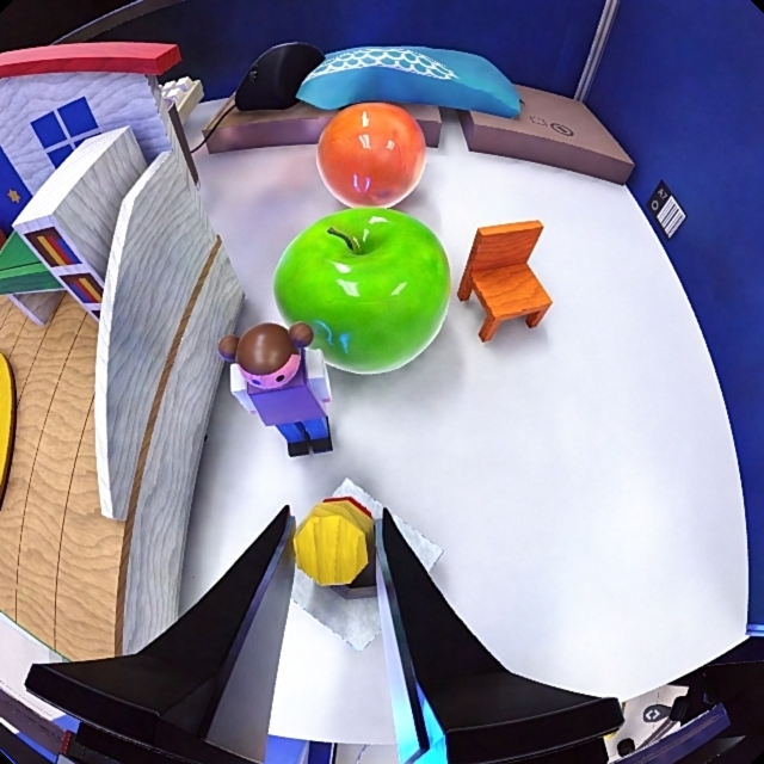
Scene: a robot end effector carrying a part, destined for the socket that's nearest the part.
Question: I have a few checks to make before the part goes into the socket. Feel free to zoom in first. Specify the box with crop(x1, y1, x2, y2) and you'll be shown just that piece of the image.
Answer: crop(250, 420, 480, 650)
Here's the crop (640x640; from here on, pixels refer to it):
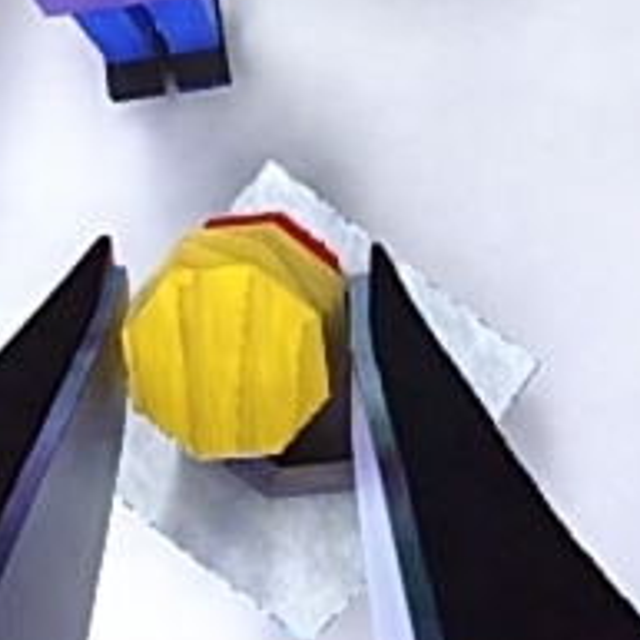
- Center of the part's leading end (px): x=257, y=295
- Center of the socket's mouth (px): x=303, y=384
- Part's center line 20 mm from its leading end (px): x=242, y=327
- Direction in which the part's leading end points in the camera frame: [-0.03, 0.22, 0.98]
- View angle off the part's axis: 11°
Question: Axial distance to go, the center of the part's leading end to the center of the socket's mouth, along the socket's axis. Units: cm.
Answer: Hard to tell from nearly end-on: about 0.00 to 1.10 cm. A side view would settle it.
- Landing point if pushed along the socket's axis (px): x=260, y=296
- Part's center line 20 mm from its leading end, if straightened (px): x=243, y=290
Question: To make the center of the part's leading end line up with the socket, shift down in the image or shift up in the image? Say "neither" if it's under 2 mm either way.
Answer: Down
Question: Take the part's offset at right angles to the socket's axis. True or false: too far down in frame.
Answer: False
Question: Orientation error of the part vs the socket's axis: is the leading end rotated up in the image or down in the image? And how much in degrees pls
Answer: 12° up
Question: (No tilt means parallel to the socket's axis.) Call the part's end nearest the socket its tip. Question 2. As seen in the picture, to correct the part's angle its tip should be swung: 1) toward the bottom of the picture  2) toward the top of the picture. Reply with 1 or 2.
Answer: 1
